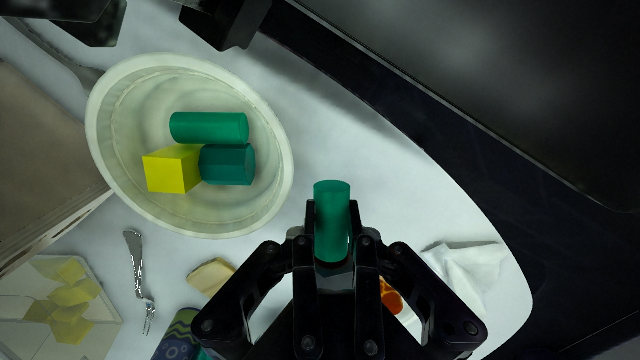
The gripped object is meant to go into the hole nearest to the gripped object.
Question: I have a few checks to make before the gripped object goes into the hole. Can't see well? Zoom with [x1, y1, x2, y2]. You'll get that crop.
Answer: [250, 160, 380, 290]
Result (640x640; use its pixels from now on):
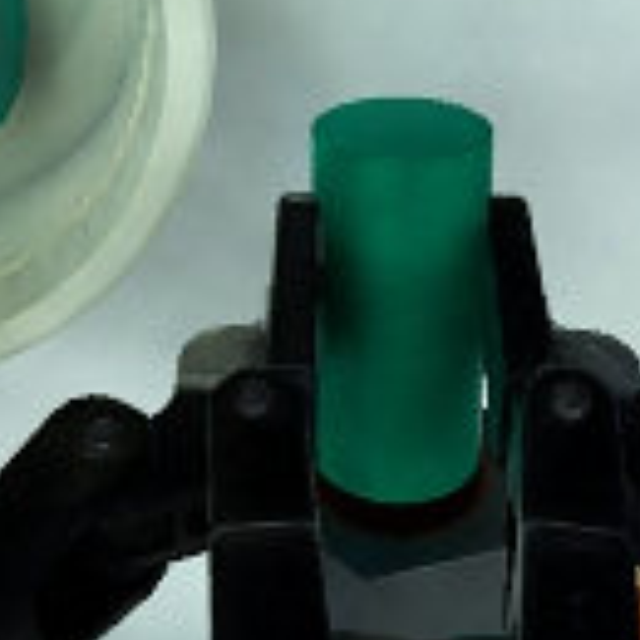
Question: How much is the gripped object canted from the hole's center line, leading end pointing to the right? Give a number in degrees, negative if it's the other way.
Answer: 1
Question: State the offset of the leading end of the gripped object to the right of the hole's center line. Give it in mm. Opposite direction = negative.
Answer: 0
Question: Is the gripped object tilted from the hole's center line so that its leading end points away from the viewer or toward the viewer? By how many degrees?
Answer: Toward, 9°
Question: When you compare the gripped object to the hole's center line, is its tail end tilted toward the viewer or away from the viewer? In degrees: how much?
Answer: Away, 9°
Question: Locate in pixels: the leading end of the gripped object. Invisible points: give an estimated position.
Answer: [396, 451]
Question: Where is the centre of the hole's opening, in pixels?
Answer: [397, 463]
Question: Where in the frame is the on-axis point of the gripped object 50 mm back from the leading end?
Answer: [401, 181]
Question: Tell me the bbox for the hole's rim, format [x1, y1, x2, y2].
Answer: [309, 401, 485, 534]
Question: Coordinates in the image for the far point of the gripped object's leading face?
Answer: [398, 403]
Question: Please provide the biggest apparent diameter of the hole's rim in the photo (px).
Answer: 176 px
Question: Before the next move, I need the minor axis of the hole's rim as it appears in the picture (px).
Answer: 132 px
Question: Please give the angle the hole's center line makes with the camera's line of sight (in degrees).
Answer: 44°
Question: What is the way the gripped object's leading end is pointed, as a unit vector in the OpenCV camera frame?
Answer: [0.00, 0.94, 0.33]
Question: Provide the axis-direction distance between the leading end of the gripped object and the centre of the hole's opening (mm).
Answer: 4 mm
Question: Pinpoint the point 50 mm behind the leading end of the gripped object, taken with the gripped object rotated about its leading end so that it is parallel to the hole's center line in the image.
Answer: [407, 207]
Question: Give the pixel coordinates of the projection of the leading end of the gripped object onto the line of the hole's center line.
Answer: [398, 448]
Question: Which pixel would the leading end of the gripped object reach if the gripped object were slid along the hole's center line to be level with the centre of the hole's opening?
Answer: [395, 466]
